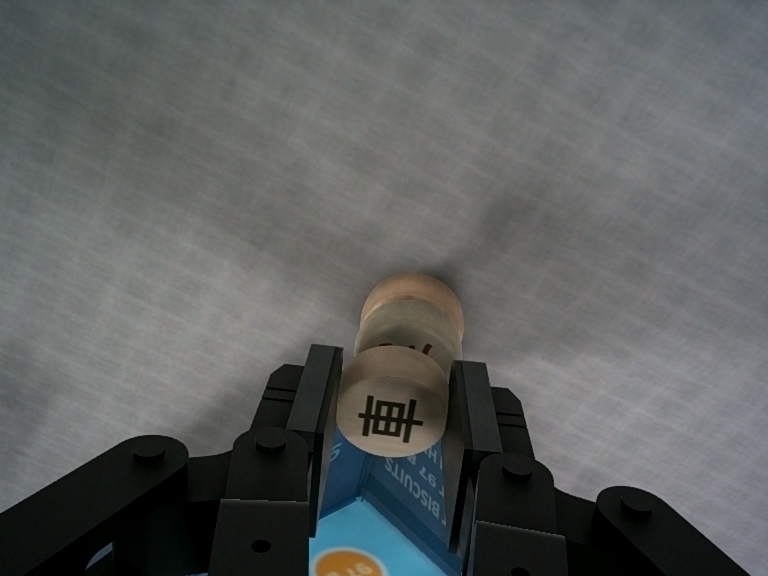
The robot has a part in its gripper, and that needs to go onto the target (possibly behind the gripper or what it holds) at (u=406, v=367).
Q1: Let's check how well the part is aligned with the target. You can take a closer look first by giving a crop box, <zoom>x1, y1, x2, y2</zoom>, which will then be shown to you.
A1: <zoom>270, 280, 480, 490</zoom>
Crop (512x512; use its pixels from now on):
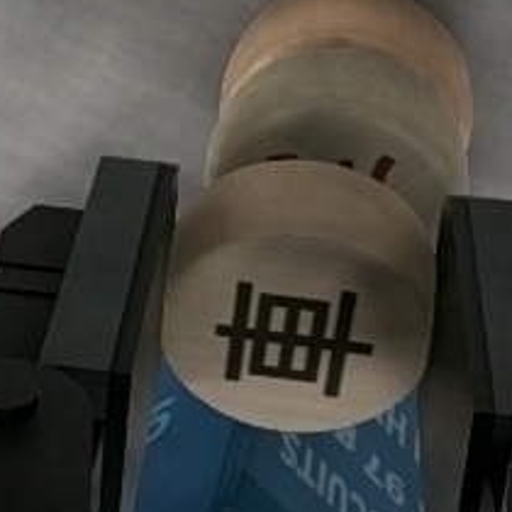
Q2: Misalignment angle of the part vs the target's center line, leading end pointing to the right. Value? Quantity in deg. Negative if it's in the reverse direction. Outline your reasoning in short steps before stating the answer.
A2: Leading end at (301, 258)
10 mm back along its center line: (295, 335)
If it were straight, that would be at (290, 332)
The difference has a component of 5.1 px to the right
At about 11.49 px/mm, that's 5.1 / 11.49 = 0.4 mm
Its tail end leans asin(0.4 / 10) = 2° that way, so its leading end points to the left
So: -2
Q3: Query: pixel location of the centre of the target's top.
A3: (331, 212)
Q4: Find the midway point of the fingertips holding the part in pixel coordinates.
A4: (299, 312)
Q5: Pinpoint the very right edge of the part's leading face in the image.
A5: (435, 274)
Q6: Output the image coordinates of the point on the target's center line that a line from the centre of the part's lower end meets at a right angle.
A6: (324, 264)
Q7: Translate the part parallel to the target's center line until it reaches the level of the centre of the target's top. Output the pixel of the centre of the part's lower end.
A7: (309, 206)
